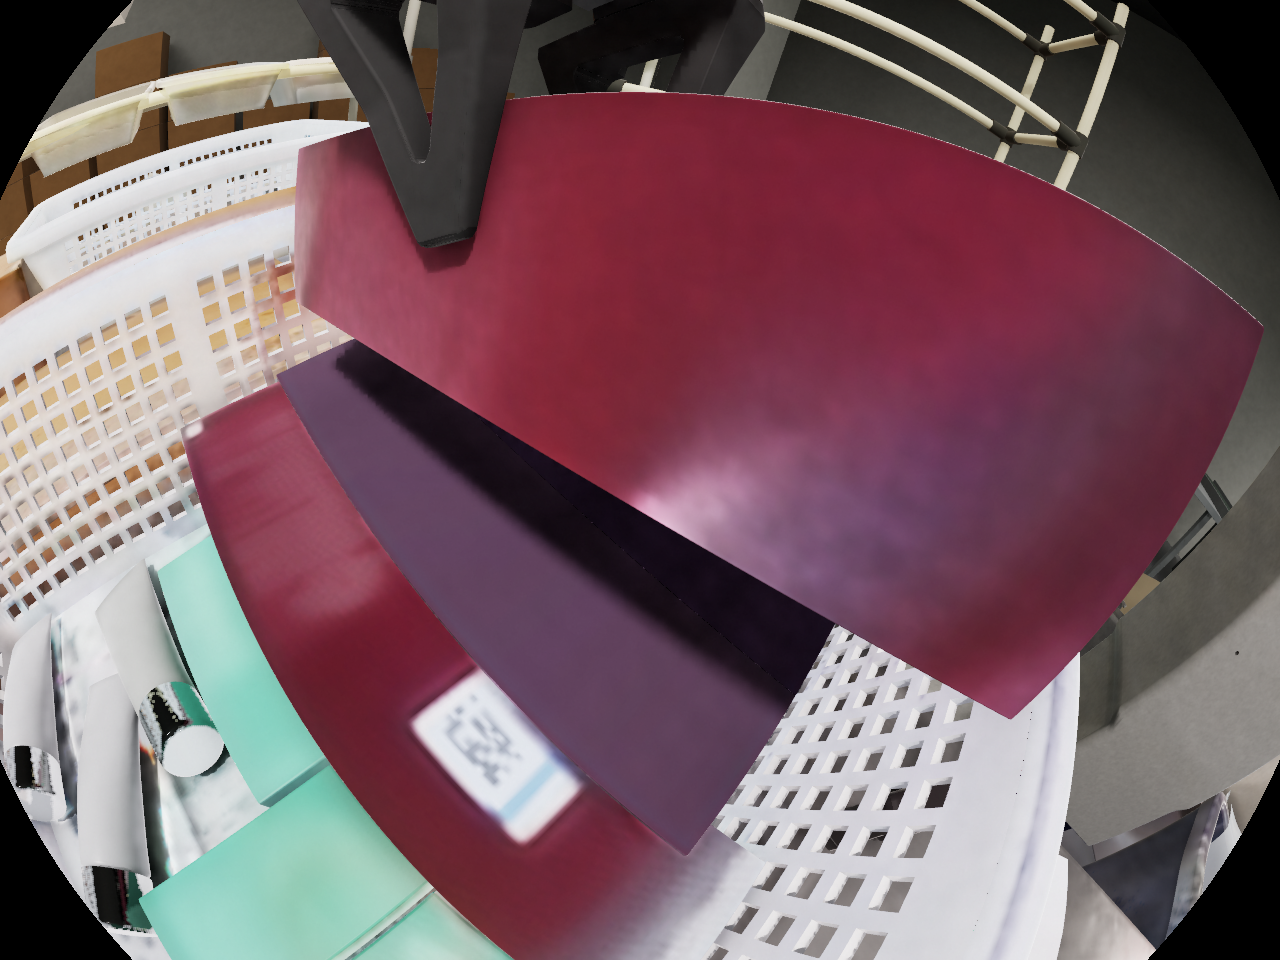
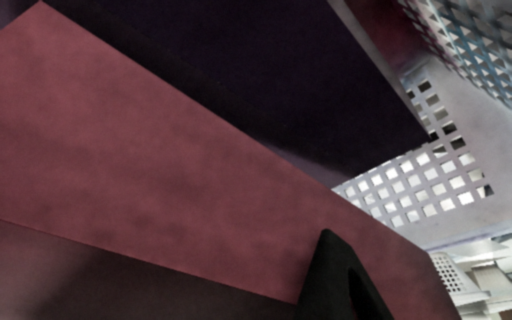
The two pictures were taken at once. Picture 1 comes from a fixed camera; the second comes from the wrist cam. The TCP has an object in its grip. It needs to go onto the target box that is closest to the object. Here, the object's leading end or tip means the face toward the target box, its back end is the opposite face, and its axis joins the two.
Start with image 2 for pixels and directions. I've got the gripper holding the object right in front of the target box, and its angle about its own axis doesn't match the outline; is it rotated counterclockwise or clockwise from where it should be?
It's rotated 2° counterclockwise from where it should be.

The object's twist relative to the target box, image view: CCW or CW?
CCW

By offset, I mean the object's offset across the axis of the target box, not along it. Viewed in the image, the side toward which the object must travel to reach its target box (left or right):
Left

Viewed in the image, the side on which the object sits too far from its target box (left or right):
Right

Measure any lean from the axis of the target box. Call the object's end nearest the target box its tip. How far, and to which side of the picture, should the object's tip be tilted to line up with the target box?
2° to the left

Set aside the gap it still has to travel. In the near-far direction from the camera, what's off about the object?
It's too near the camera.

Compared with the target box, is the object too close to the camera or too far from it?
Too close

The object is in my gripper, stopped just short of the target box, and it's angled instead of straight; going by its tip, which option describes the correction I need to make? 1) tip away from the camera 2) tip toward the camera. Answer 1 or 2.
2

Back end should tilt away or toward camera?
away
